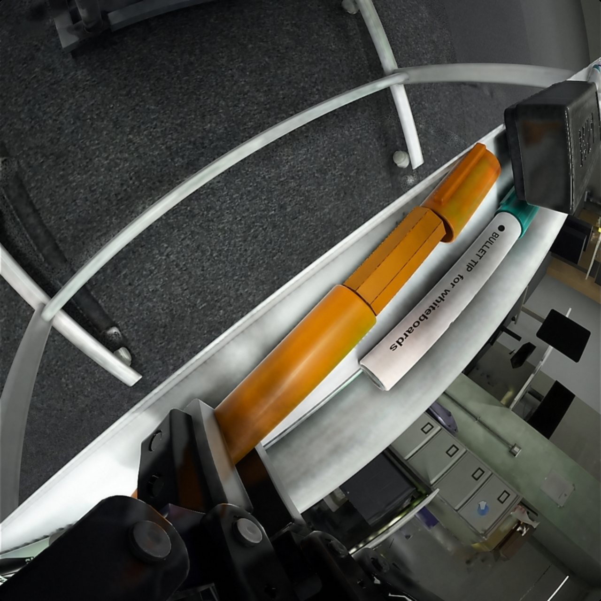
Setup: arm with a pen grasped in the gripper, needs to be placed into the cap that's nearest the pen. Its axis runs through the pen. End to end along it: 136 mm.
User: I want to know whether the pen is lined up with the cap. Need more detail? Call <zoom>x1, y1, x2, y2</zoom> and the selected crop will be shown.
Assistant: <zoom>330, 200, 500, 370</zoom>
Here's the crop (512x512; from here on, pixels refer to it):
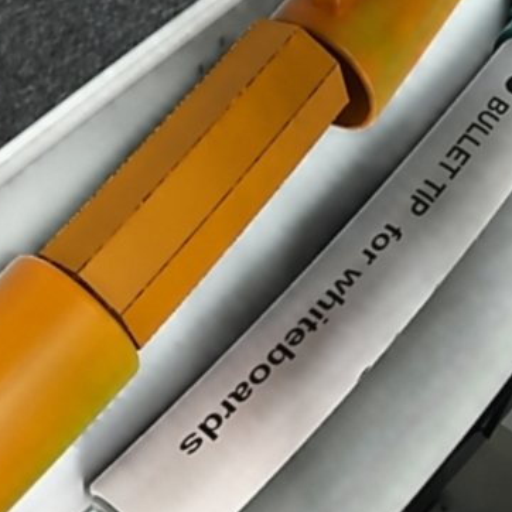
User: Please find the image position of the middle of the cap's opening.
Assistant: (315, 77)
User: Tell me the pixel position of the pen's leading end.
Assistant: (295, 68)
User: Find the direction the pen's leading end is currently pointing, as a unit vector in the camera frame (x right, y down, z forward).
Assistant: [0.69, -0.71, 0.11]
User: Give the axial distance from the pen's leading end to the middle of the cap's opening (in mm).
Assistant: 2.3 mm
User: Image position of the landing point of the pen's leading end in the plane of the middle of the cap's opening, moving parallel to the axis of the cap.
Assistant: (306, 55)
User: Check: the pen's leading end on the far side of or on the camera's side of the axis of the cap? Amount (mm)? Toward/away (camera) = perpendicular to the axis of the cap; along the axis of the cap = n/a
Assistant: camera's side, 2.5 mm
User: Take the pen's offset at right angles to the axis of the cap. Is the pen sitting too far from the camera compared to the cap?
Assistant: No
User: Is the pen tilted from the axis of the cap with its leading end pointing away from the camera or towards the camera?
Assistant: away
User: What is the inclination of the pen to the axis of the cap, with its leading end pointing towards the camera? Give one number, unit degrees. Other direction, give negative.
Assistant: -5
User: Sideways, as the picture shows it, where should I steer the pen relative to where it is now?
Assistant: Further right
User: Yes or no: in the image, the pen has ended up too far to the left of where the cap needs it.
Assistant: Yes
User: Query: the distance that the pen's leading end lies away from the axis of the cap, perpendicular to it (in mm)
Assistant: 3.4 mm
